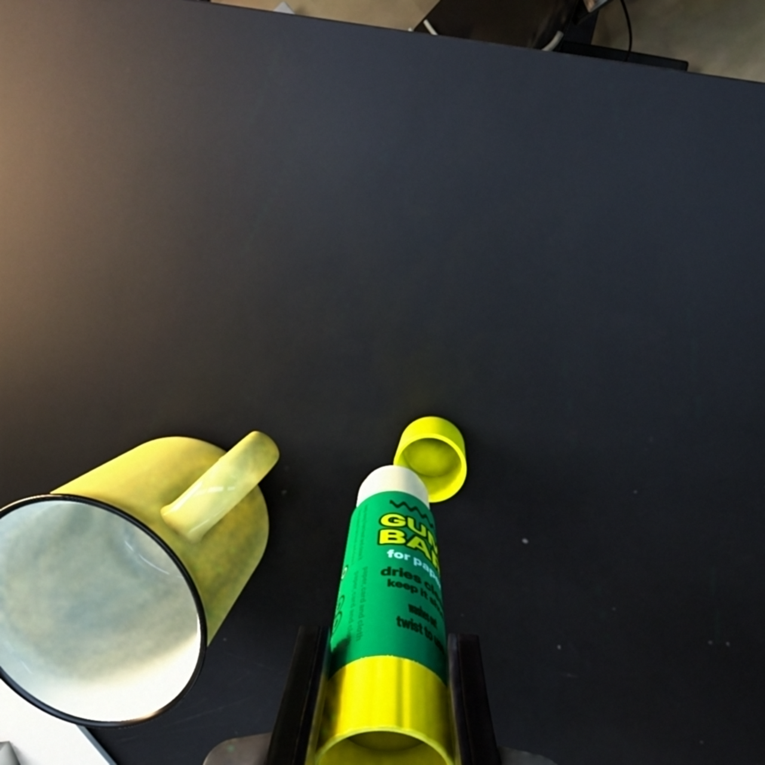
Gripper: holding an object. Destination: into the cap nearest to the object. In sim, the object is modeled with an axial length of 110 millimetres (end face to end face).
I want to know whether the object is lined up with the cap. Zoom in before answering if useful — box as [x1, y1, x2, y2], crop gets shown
[240, 290, 630, 680]
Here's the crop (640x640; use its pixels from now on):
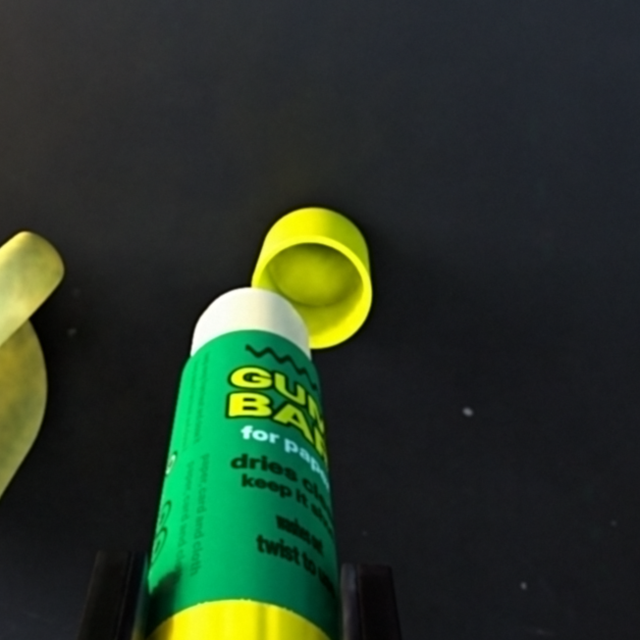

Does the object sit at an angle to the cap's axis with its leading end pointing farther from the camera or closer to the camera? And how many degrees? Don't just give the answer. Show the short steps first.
If it were straight, the object would be seen about 25° from end-on
It's seen about 30° from end-on
Its rear end leans 30 - 25 = 5° farther from the camera, so its leading end points closer to the camera
Answer: closer, 5°

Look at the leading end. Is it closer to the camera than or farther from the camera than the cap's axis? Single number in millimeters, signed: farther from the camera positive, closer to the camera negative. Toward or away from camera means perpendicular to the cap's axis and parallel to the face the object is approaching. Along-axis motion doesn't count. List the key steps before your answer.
Leading end at (251, 333), cap at (310, 293)
Gap along the axis ≈ 18.4 mm
Pushed straight in, it lands at (259, 304)
Its miss has a component of 21.4 px farther from the camera
Scale that way ≈ 3.62 px/mm
Offset = 21.4 / 3.62 = 5.9 mm
Answer: 5.9

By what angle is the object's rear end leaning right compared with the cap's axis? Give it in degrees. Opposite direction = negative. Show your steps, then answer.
Leading end at (251, 333)
50 mm back along its center line: (247, 472)
If it were straight, that would be at (221, 444)
The difference has a component of 30.0 px right
At about 5.44 px/mm, that's 30.0 / 5.44 = 5.5 mm
Its rear end leans asin(5.5 / 50) = 6° that way, so its leading end points left
Answer: 6

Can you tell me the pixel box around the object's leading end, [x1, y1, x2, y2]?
[200, 286, 303, 377]

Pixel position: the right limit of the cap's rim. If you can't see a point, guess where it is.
(364, 304)

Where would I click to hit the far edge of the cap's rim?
(300, 342)

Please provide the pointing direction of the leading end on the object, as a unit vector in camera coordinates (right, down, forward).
[0.04, -0.32, 0.95]
